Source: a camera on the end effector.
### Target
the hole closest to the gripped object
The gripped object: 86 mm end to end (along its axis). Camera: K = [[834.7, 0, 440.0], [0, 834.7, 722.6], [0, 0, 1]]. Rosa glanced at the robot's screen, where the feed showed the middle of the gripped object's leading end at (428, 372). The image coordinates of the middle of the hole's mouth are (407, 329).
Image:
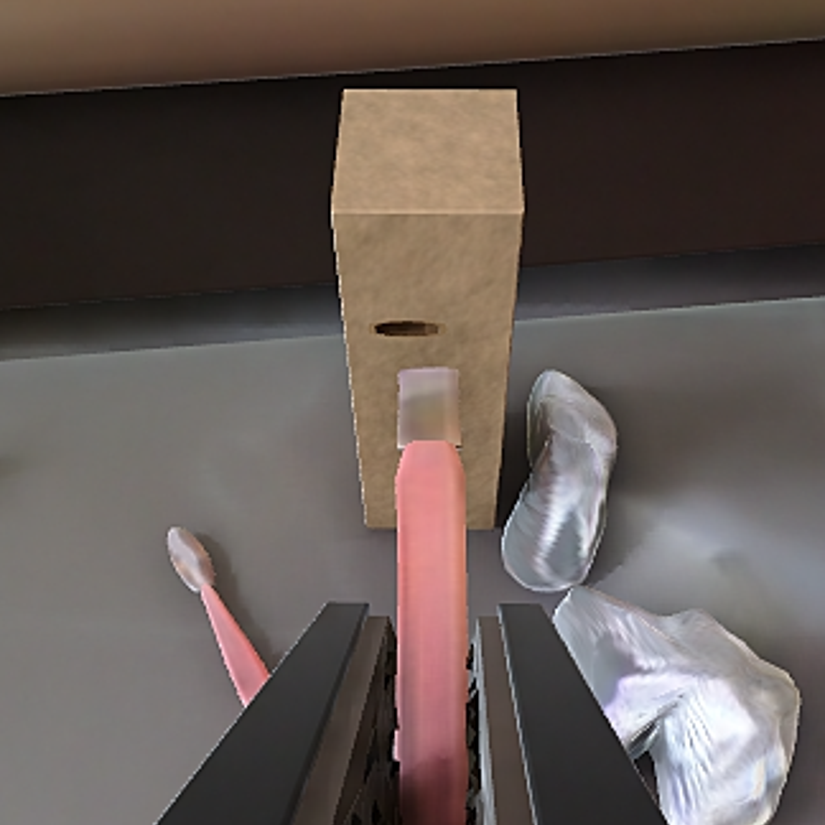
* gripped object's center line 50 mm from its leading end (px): (432, 673)
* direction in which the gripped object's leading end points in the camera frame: [-0.02, -0.89, 0.46]
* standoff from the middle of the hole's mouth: 1.1 cm
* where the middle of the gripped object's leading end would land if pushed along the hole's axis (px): (429, 319)
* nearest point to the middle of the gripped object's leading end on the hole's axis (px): (405, 382)
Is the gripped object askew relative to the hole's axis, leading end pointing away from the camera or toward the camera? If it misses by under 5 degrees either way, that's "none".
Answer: none
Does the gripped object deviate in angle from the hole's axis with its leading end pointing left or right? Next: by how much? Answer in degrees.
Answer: left, 1 degree
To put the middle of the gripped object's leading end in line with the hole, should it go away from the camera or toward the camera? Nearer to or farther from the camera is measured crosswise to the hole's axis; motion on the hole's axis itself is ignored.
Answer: away
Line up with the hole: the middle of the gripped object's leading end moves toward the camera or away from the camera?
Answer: away
